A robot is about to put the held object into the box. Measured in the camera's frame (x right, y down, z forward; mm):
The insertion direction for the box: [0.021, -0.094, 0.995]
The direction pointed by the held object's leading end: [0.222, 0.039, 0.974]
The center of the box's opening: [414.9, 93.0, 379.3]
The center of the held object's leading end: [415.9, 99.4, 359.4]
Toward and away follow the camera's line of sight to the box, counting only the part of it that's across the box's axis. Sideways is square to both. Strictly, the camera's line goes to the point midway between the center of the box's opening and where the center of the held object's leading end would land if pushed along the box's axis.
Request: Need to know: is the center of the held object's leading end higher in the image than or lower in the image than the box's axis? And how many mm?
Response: 3.8 mm lower

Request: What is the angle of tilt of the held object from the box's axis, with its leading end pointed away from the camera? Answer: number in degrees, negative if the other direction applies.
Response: 13

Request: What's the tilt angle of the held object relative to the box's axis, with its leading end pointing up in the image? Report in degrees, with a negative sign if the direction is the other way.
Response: -4

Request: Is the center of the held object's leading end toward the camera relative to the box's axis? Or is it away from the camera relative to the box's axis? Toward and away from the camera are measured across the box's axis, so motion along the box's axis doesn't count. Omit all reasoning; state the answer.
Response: Away
